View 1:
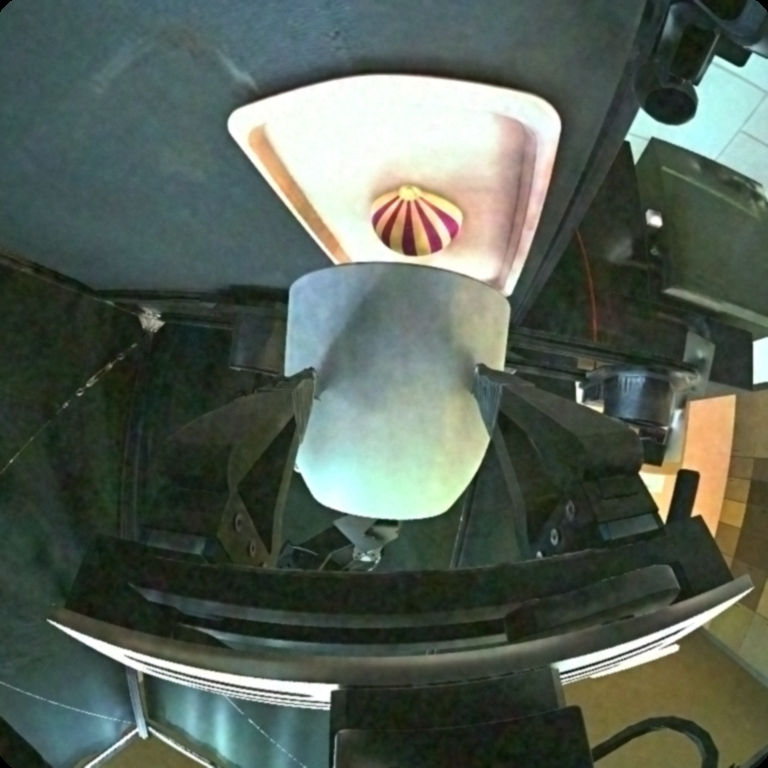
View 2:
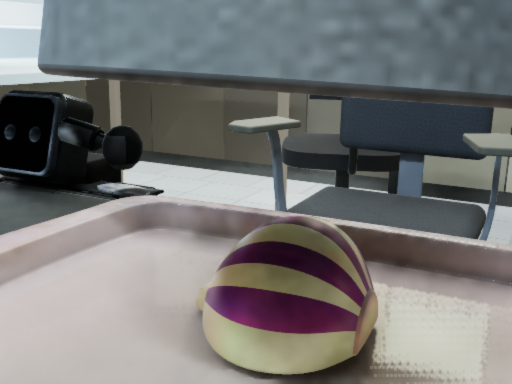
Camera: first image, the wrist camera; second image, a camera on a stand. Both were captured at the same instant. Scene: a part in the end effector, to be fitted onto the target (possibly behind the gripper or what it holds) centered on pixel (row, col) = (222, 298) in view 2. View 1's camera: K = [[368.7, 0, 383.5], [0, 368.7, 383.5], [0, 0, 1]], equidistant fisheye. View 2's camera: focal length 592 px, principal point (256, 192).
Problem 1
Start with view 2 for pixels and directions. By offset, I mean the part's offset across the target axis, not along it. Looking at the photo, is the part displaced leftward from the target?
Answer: No

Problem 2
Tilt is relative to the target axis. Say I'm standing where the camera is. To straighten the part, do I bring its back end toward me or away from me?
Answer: Toward

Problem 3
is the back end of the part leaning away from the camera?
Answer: yes

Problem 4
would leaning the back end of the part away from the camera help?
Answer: no

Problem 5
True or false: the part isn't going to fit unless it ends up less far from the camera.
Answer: False

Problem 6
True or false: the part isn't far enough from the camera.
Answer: True

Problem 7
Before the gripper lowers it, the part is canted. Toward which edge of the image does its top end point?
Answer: Right

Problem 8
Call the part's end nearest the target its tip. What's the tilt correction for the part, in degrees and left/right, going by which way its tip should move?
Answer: 2° right
